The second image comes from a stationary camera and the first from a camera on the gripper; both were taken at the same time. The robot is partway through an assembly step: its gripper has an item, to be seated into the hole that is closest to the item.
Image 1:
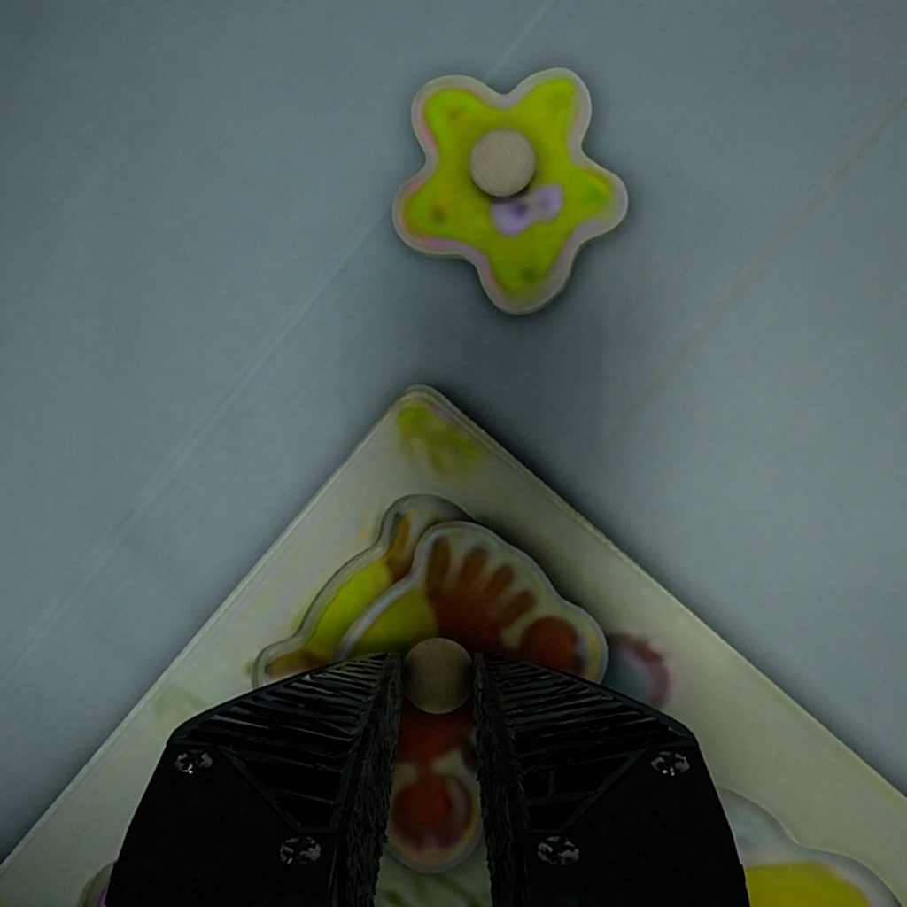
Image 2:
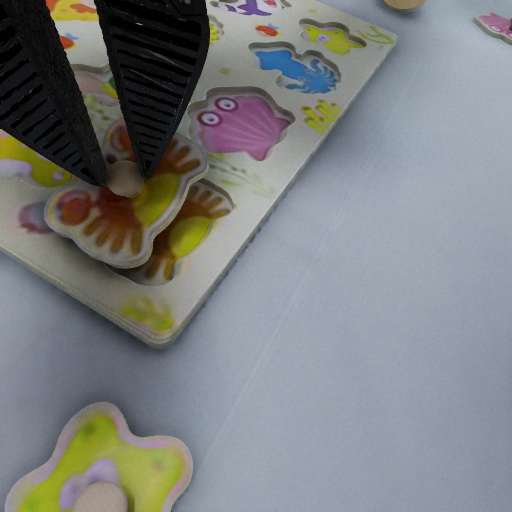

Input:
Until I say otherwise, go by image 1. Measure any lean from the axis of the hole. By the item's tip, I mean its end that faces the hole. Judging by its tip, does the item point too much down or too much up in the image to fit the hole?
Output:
down
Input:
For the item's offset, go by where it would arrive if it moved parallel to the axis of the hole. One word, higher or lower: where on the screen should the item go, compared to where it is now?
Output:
higher
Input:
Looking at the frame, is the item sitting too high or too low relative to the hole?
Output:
Too low
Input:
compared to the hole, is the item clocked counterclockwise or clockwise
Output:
counterclockwise
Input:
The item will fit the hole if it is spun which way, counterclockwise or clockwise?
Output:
clockwise
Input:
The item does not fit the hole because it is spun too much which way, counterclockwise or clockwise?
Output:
counterclockwise
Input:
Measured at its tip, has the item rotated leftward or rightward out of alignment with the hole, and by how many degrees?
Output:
Leftward, 9.6°
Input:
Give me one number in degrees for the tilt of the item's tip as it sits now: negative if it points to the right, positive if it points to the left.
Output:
+9.6°
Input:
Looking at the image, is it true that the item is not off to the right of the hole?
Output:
No
